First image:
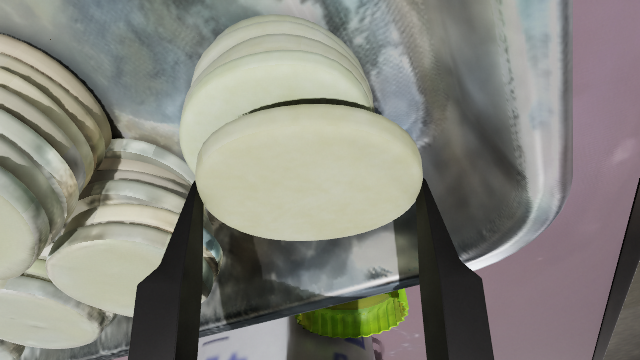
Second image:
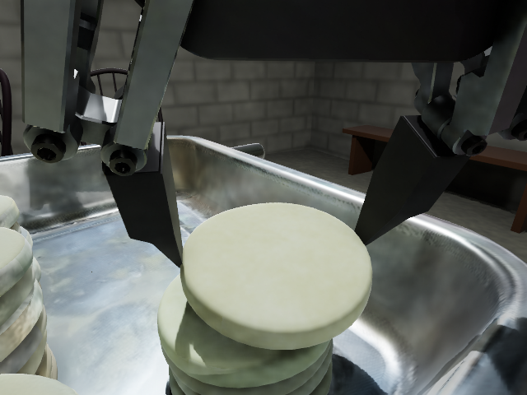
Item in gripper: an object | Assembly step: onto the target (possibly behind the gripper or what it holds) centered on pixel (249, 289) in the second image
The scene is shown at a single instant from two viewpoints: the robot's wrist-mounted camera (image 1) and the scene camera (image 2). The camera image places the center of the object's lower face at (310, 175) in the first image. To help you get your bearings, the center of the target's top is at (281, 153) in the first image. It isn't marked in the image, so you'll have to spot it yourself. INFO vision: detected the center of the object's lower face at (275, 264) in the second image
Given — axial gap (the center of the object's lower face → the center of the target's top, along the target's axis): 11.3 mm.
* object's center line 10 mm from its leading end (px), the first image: (310, 199)
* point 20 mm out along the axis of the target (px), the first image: (277, 192)
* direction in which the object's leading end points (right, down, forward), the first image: [-0.03, -0.82, 0.57]
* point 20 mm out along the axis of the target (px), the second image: (248, 249)
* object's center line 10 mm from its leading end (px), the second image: (276, 246)
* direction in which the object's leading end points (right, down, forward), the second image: [-0.05, 0.84, 0.54]
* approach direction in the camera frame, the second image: [0.00, 0.92, 0.39]
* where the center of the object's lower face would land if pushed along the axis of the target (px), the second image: (274, 286)
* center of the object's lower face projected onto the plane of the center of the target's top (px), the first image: (310, 154)
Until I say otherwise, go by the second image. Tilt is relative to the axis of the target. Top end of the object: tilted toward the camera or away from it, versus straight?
Toward
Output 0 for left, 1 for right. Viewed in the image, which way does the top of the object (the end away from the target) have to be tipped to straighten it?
0
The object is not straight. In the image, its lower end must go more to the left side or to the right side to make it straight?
right
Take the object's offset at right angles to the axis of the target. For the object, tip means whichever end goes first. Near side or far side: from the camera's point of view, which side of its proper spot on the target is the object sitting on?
Far side
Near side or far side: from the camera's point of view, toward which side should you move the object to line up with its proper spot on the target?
Near side
